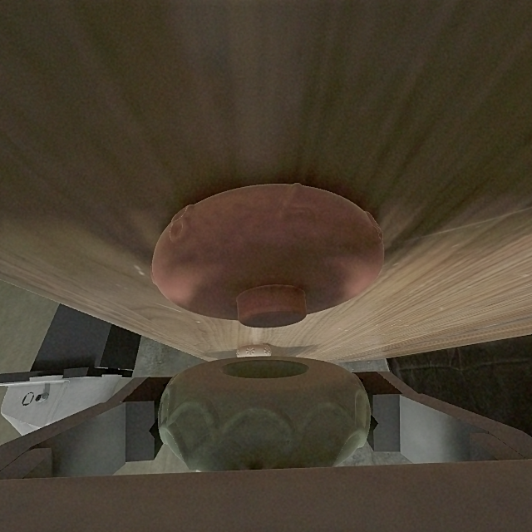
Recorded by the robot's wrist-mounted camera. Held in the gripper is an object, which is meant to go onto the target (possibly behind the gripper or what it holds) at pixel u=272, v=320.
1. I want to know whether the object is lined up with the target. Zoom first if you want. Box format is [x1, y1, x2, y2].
[130, 272, 390, 532]
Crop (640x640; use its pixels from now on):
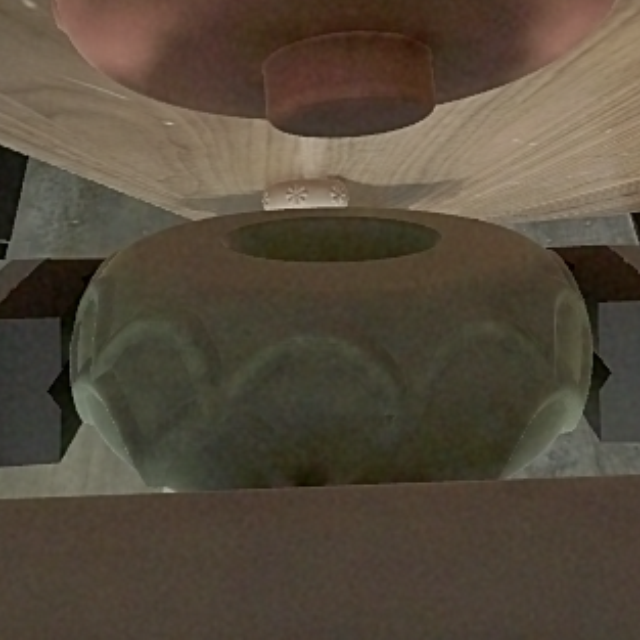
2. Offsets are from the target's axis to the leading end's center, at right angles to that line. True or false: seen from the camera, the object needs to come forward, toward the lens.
True
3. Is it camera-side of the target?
No.
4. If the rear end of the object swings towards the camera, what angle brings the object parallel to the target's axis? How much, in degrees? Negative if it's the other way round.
13
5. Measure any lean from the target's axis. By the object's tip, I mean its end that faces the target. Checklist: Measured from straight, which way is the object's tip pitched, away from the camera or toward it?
The tip is pitched 13° toward the camera.
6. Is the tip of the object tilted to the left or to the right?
The tip is tilted to the right.
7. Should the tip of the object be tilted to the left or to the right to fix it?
The tip should be tilted to the left.
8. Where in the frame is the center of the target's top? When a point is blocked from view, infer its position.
x=352, y=120
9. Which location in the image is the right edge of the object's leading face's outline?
x=541, y=232
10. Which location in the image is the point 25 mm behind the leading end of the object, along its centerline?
x=333, y=436
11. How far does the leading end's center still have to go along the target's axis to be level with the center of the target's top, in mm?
15 mm
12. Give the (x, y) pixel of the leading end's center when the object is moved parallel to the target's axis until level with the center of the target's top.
x=325, y=133
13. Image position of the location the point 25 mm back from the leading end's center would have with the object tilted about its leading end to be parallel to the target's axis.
x=345, y=457
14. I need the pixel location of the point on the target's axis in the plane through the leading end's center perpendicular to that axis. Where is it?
x=361, y=229
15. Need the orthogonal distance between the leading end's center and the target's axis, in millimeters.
8 mm
